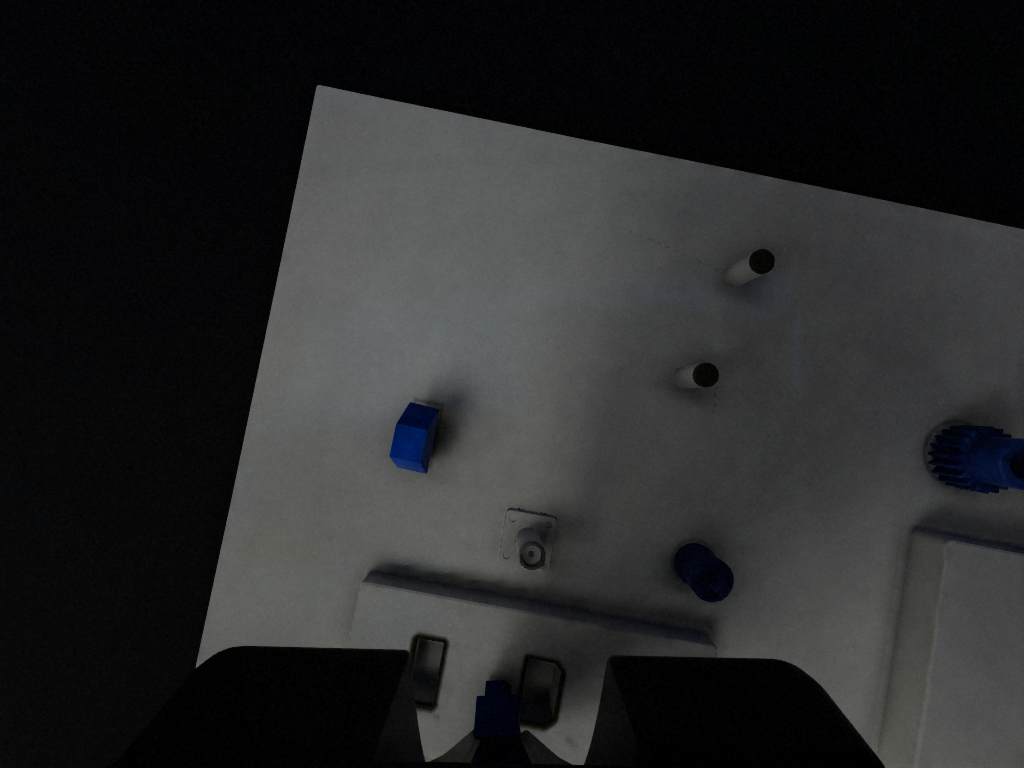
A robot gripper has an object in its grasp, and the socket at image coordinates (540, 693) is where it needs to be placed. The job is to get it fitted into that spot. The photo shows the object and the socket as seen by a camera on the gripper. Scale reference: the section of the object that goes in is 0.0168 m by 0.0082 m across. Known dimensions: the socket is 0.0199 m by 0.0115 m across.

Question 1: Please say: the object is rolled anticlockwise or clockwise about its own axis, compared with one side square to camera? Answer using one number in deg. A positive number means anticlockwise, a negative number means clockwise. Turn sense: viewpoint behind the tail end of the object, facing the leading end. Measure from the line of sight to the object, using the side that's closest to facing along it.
4

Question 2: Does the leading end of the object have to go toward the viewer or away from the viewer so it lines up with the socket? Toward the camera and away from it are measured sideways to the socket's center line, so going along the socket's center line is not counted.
toward

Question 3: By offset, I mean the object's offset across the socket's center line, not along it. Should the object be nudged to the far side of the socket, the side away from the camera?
No

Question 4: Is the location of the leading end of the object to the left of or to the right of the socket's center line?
left

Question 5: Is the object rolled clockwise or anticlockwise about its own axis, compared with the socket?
anticlockwise

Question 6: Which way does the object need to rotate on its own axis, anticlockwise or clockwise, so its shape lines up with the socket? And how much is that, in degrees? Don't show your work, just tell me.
14° clockwise

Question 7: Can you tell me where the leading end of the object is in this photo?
(499, 706)

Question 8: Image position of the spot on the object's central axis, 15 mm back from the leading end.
(499, 744)

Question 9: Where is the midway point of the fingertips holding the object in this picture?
(497, 744)

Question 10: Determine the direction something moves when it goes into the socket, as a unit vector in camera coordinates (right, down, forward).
[-0.02, 0.03, 1.00]

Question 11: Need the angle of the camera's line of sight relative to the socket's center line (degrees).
33

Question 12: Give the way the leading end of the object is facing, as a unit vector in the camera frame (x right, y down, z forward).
[-0.02, 0.02, 1.00]

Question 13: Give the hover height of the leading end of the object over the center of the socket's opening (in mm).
1.8

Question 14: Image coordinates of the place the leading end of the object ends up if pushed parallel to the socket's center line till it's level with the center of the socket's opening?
(499, 702)

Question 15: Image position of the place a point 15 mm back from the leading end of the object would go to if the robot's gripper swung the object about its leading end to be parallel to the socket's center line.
(499, 743)
